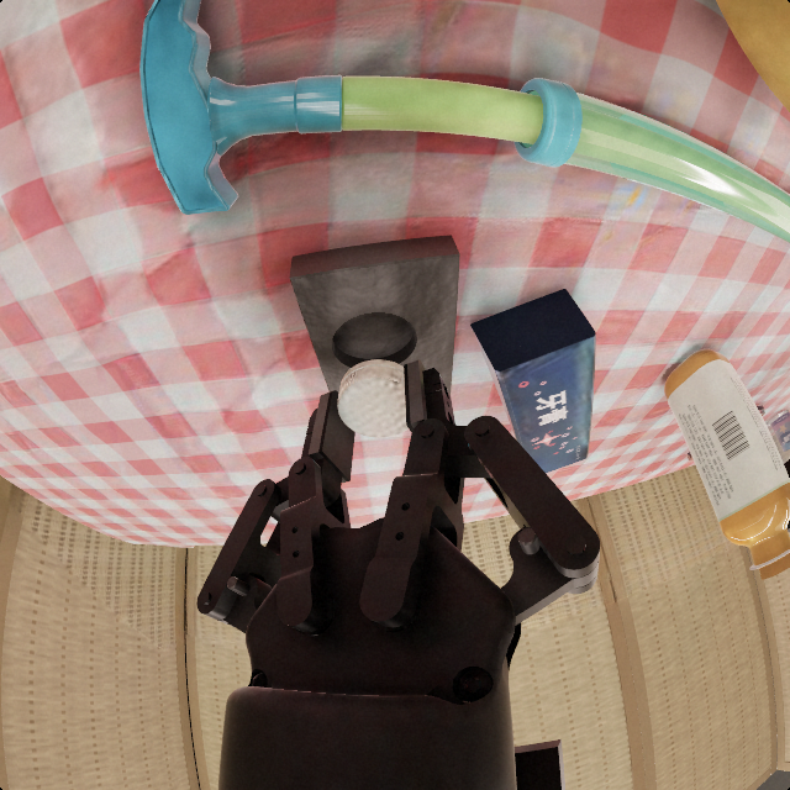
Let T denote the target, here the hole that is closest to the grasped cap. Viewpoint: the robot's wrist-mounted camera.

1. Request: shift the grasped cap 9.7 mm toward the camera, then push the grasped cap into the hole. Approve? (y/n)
No. Swing the grasped cap's rear end 6.7° right and 14.8° away from the camera, pivoting on its leading end. Then make that move, and push it straight in.

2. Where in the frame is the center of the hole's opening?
(374, 344)

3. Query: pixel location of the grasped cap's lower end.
(379, 391)

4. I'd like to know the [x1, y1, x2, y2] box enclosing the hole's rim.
[331, 312, 417, 370]

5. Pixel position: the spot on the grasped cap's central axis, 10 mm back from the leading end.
(378, 406)

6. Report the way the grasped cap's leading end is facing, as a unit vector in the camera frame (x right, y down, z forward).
[0.01, -0.66, 0.76]

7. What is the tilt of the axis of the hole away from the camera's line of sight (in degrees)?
47.7°

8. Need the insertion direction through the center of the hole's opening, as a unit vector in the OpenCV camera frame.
[-0.12, -0.82, 0.57]

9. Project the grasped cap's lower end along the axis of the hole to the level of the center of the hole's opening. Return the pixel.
(375, 357)

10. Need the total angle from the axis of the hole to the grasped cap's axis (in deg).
16.2°
